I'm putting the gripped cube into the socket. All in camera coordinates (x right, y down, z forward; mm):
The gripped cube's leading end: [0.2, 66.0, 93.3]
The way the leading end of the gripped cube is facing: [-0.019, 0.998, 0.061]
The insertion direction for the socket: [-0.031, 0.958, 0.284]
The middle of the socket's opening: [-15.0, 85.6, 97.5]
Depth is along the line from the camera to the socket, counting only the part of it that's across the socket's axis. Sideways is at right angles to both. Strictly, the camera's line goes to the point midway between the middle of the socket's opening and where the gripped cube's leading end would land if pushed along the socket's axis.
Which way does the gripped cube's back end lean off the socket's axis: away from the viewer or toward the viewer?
away
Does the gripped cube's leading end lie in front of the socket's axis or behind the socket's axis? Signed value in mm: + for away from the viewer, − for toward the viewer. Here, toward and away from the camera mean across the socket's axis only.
+1
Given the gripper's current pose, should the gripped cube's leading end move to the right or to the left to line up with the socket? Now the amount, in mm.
left, 15 mm
